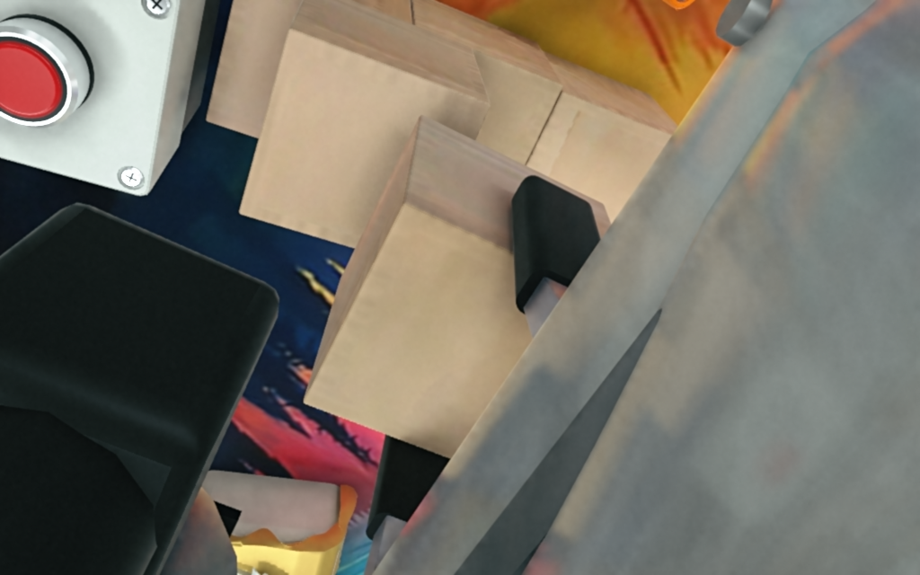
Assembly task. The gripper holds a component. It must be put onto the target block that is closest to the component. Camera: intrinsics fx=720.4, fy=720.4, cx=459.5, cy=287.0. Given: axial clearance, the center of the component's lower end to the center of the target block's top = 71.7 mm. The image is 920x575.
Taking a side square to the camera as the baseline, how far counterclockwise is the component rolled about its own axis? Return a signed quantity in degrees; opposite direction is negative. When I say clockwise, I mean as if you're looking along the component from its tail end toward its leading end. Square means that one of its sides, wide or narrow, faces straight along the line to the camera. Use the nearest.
-27

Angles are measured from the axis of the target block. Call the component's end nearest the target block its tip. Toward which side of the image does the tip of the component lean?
Right

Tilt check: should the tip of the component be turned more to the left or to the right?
left

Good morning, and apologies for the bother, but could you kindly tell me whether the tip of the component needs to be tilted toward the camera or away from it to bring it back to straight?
Toward

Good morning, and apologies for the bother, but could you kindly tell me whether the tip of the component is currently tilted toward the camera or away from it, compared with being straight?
Away

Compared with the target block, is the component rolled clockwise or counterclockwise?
clockwise

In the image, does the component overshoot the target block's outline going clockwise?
Yes.

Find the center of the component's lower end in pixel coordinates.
(468, 243)

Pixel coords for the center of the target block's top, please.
(487, 139)

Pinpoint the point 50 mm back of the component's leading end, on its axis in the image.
(467, 339)

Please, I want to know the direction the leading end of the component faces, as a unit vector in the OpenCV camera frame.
[0.01, -0.51, 0.86]

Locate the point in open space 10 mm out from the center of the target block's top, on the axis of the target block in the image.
(490, 149)

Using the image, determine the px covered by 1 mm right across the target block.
2.7

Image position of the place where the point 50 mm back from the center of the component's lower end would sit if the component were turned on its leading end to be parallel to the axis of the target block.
(486, 347)

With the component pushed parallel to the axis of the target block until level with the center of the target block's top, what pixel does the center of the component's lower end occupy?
(451, 148)

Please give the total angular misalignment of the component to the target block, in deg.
6 degrees
